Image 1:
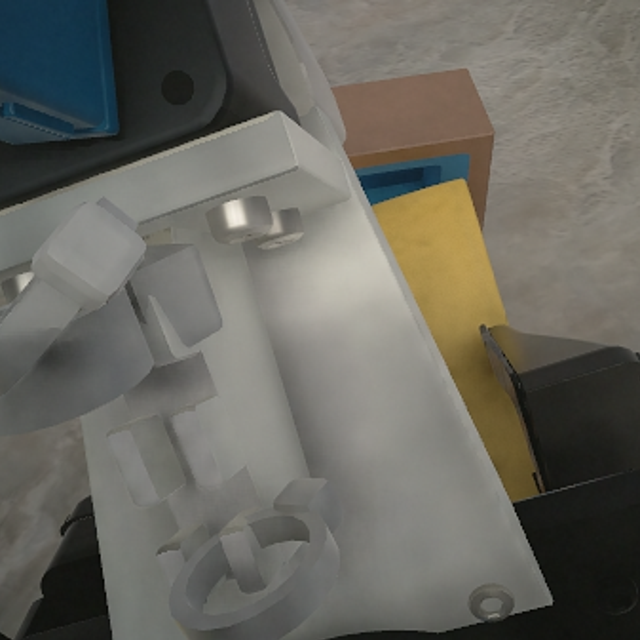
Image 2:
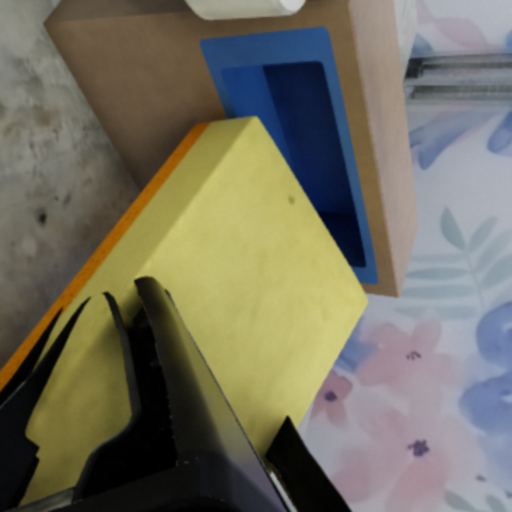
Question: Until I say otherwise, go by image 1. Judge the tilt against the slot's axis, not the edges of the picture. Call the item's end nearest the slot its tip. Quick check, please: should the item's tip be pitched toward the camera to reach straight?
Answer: No

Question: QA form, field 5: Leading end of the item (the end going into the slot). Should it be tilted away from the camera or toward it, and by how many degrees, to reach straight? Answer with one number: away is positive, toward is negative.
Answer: 13.0°

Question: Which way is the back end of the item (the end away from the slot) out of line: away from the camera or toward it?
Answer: Away from the camera

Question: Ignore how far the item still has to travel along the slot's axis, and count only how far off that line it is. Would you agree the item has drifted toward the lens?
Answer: No

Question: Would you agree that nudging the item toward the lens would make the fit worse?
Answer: No

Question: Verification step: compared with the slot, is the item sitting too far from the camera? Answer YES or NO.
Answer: YES

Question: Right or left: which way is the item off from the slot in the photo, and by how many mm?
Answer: Right, 9 mm

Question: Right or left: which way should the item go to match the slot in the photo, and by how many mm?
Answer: Left, 9 mm

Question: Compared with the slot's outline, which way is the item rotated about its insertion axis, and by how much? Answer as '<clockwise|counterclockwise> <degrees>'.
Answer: counterclockwise 14.5
